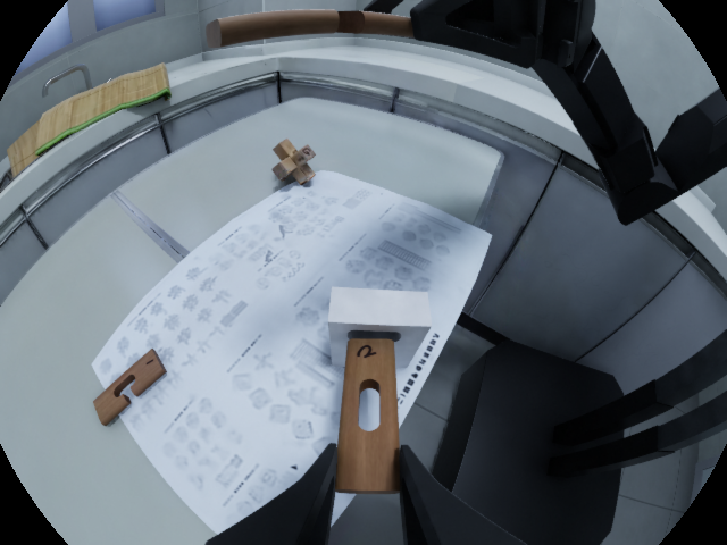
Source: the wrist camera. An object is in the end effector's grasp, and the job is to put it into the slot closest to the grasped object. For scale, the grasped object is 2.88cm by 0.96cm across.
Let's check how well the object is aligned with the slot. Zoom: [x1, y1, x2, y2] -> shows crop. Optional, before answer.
[250, 280, 480, 510]
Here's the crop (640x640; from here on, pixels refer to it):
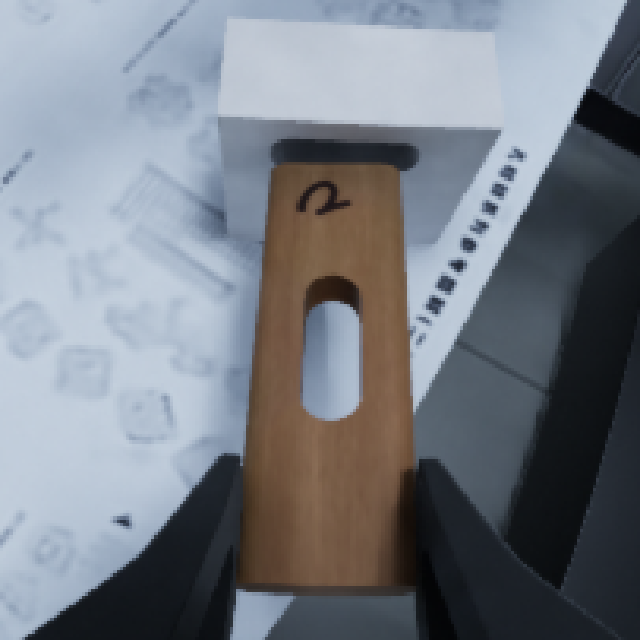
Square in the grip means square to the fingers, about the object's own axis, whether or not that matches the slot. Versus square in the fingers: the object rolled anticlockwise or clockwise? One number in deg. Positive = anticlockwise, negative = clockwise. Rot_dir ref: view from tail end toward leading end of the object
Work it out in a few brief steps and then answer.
Across its leading end, its midline runs from [270, 177] to [400, 177]
Square in the fingers, that would run from [270, 176] to [399, 178]
So it's rolled about 1° anticlockwise
=> 1
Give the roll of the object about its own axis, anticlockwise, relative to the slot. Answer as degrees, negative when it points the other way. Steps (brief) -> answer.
Across its leading end, its midline runs from [270, 177] to [400, 177]
Matched to the slot, that would run from [270, 173] to [399, 182]
So it's rolled about 5° anticlockwise
=> 5
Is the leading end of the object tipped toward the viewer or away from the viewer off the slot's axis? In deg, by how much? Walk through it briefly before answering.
If it were straight, the object would be seen about 65° from end-on
It's seen about 49° from end-on
Its tail end leans 65 - 49 = 16° toward the viewer, so its leading end points away from the viewer
=> away, 16°
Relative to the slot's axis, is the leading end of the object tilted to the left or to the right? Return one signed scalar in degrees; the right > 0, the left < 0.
0
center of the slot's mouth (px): [345, 156]
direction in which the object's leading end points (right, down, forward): [0.03, -0.56, 0.83]
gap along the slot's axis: 5.5 mm
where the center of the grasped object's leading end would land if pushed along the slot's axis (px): [335, 155]
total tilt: 16°
